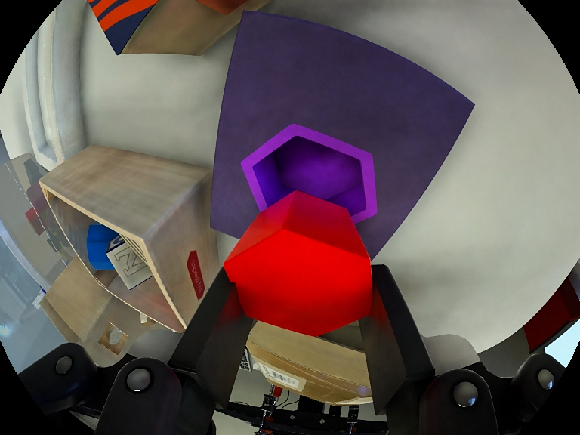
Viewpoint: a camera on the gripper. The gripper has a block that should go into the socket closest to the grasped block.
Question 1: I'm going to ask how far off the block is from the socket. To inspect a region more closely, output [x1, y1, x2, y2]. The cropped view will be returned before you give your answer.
[200, 100, 480, 380]
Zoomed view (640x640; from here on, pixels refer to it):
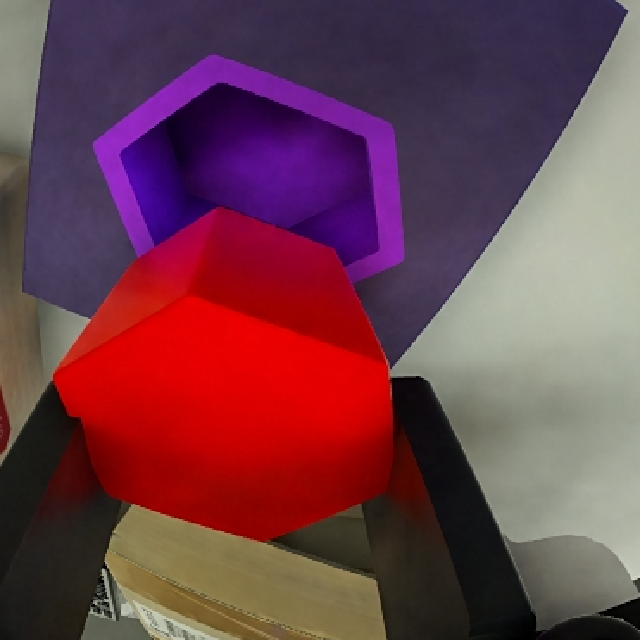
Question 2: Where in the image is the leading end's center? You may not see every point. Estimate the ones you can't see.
[243, 300]
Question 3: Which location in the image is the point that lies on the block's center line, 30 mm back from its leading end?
[236, 394]
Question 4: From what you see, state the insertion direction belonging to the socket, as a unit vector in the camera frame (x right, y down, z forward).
[0.21, -0.60, 0.77]
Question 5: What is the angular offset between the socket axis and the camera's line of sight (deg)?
30°
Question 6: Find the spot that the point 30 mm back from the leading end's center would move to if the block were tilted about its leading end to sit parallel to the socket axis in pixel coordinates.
[209, 441]
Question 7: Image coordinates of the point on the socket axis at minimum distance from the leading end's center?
[247, 217]
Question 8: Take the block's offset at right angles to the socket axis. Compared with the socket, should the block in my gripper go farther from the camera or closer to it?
It should go closer to the camera.
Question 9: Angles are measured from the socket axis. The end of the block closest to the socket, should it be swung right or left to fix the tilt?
It should be swung right.
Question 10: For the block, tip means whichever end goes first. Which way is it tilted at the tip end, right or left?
left
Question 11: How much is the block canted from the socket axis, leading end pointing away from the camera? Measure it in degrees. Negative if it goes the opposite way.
19
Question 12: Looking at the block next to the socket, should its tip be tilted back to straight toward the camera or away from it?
Its tip should be tilted back toward the camera.
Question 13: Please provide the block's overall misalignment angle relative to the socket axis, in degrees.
19°
